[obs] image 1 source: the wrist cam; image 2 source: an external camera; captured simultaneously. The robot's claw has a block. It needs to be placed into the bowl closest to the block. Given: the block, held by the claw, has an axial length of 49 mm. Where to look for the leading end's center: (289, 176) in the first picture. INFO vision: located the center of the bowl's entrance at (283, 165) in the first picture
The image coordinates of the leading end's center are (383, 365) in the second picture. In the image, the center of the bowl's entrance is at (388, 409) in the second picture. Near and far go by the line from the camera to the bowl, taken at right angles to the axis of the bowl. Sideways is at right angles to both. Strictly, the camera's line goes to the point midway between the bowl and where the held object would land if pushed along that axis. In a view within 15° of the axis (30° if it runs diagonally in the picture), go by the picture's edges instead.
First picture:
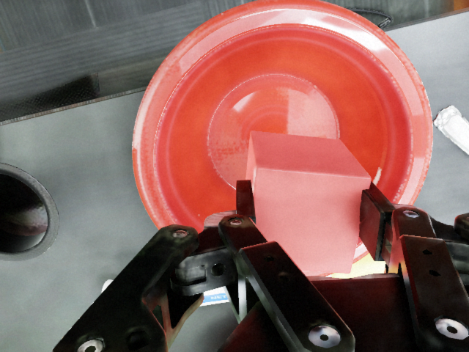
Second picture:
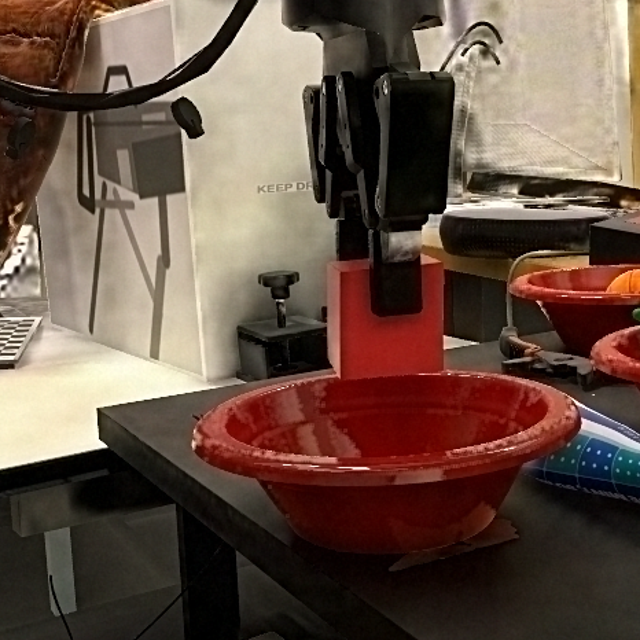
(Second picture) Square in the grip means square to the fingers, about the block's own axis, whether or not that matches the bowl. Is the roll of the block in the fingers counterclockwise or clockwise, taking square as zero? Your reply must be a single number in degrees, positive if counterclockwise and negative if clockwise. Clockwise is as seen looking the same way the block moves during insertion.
-8

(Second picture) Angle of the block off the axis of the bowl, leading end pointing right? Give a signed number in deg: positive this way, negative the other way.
-1

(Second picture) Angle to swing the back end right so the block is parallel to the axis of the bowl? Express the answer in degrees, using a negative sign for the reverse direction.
-1
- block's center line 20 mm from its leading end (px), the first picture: (296, 192)
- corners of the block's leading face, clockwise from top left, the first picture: (250, 129), (343, 139), (325, 218), (240, 211)
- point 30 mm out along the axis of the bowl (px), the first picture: (291, 185)
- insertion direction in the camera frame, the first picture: [-0.02, -0.37, 0.93]
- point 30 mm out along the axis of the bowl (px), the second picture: (385, 345)
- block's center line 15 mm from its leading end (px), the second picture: (382, 333)
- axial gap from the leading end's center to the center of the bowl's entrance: 21 mm
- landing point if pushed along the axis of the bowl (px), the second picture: (385, 409)
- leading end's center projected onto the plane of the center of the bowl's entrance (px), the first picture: (284, 163)

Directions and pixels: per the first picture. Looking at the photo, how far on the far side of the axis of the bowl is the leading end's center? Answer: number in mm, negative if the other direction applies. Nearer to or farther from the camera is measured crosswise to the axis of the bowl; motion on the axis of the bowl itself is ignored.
-1
